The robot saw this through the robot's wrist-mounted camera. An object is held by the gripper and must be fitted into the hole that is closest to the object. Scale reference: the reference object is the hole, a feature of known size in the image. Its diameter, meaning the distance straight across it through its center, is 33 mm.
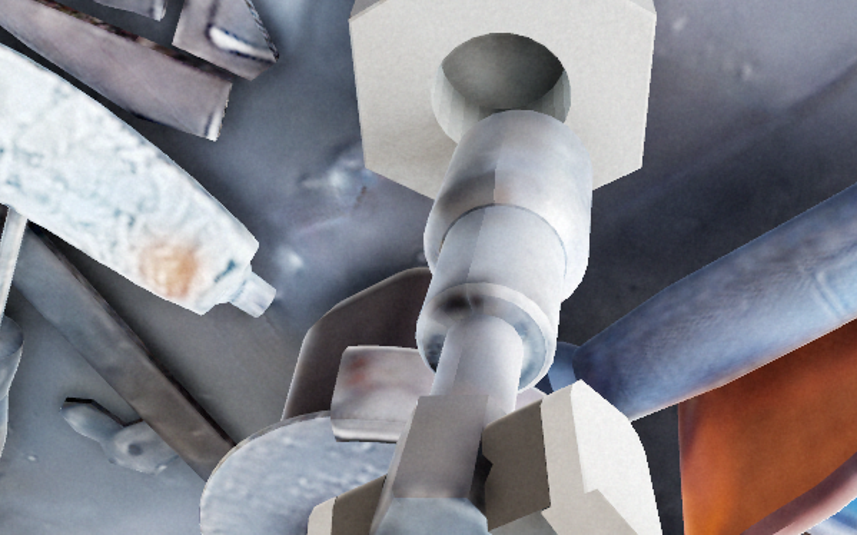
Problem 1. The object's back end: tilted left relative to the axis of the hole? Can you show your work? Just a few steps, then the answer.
Leading end at (521, 175)
50 mm back along its center line: (495, 292)
If it were straight, that would be at (519, 322)
The difference has a component of 24.8 px left
At about 5.45 px/mm, that's 24.8 / 5.45 = 4.6 mm
Its back end leans asin(4.6 / 50) = 5° that way, so its leading end points right
Answer: Yes
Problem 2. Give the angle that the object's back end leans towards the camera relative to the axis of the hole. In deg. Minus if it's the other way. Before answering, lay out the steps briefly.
If it were straight, the object would be seen about 33° from end-on
It's seen about 26° from end-on
Its back end leans 33 - 26 = 7° towards the camera, so its leading end points away from the camera
Answer: 7
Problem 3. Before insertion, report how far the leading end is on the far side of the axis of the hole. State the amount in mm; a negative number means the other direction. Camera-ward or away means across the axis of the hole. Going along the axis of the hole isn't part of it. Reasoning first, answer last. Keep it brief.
Leading end at (521, 175), hole at (500, 97)
Gap along the axis ≈ 17.8 mm
Pushed straight in, it lands at (521, 135)
Its miss has a component of 37.1 px away from the camera
Scale that way ≈ 3.67 px/mm
Offset = 37.1 / 3.67 = 10.1 mm
Answer: 10.1
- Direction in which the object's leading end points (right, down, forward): [0.17, -0.50, 0.85]
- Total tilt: 9 degrees
